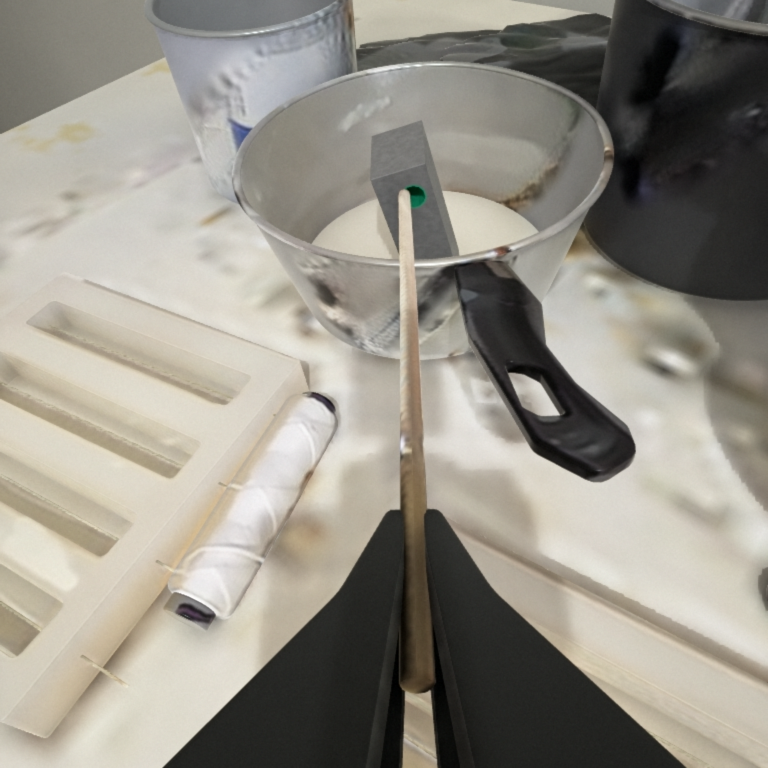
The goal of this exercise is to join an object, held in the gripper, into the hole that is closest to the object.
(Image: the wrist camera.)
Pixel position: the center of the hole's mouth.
[413, 196]
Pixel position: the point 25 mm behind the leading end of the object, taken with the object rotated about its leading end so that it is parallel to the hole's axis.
[405, 226]
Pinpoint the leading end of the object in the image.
[404, 194]
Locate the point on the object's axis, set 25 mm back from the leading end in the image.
[404, 212]
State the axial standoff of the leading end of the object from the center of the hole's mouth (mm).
4.4
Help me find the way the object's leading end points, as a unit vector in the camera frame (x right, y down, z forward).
[0.02, -0.57, 0.82]
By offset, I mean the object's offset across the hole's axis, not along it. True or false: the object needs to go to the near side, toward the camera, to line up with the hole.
False
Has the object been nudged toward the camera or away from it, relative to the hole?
Toward it
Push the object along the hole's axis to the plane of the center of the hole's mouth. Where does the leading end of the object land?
[404, 189]
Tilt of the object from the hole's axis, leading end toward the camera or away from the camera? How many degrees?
15 deg away
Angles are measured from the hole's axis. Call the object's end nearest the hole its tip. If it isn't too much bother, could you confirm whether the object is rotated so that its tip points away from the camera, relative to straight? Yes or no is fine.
Yes
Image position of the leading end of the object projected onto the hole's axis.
[413, 201]
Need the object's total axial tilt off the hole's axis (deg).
15
